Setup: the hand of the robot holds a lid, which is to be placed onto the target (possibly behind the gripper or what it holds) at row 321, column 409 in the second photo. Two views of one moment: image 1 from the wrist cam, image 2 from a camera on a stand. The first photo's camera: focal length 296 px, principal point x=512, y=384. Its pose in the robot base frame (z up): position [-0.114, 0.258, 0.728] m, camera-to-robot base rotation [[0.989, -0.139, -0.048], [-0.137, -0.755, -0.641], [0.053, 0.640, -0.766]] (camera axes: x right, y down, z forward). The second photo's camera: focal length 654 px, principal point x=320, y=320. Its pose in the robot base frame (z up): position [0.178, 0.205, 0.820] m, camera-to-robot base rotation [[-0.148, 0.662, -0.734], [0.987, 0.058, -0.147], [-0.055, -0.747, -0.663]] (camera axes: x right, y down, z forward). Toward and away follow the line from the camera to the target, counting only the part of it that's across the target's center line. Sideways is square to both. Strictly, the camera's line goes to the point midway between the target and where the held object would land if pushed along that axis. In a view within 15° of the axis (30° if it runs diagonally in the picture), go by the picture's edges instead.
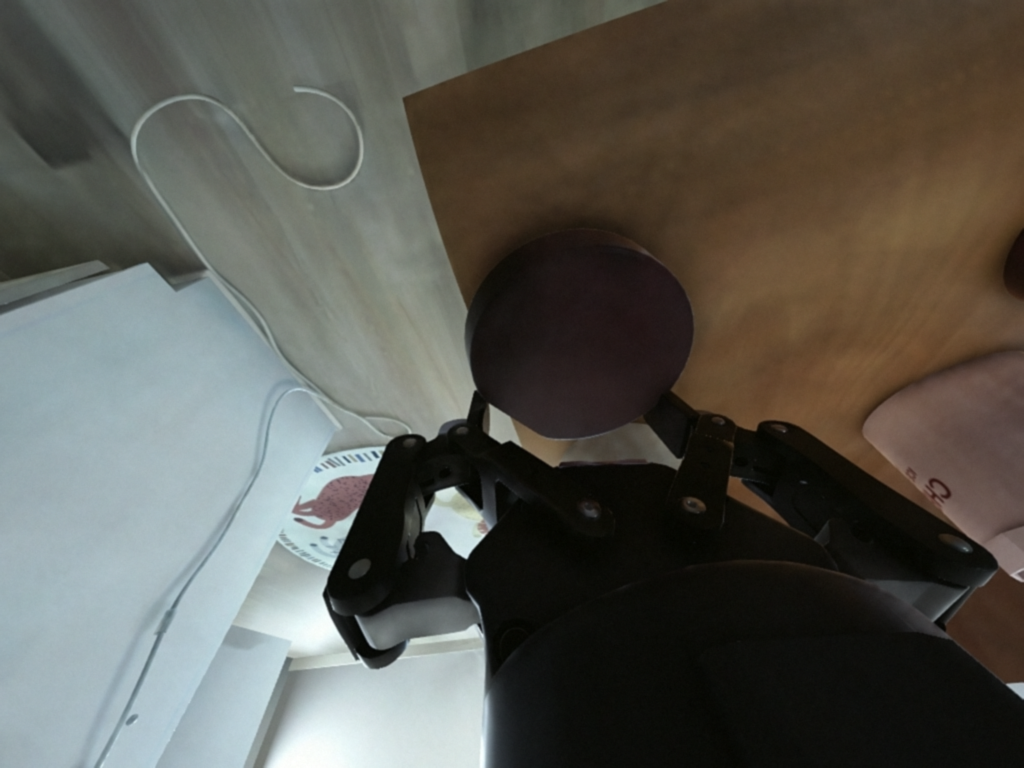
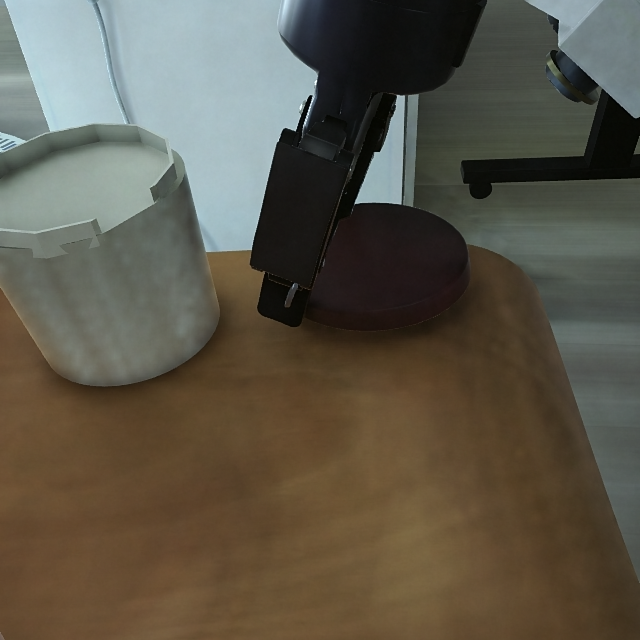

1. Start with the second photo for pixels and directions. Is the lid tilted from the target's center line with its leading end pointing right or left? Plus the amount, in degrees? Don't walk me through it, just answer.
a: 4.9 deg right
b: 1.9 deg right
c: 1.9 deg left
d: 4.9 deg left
b
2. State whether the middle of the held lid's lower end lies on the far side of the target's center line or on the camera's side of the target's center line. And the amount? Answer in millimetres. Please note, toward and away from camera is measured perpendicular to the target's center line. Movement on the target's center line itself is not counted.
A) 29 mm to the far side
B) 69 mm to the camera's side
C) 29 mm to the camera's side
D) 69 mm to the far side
A
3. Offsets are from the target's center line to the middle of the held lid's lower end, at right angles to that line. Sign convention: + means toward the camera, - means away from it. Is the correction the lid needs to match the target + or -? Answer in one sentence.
The correction is +.
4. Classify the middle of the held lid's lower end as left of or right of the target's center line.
left
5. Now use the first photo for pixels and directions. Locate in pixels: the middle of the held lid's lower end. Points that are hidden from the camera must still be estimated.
x=567, y=345
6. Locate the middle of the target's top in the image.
x=626, y=285
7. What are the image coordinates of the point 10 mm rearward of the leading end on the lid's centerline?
x=571, y=358
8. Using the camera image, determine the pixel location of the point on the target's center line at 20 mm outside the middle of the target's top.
x=644, y=305
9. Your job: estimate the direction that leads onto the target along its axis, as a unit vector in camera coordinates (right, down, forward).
[-0.05, -0.64, 0.77]
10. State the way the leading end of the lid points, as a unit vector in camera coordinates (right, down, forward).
[-0.05, -0.67, 0.74]
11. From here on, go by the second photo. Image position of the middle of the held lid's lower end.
x=371, y=272
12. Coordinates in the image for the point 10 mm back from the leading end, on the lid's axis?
x=370, y=256
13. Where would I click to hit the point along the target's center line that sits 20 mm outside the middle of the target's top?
x=411, y=290
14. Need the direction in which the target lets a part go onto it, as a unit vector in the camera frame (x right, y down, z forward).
[0.06, 0.75, 0.66]
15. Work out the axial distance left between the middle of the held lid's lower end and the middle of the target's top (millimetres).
8
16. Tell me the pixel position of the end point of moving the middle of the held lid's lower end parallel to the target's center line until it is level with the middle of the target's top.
x=371, y=284
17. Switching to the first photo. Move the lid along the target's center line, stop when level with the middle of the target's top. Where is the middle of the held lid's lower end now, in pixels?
x=563, y=336
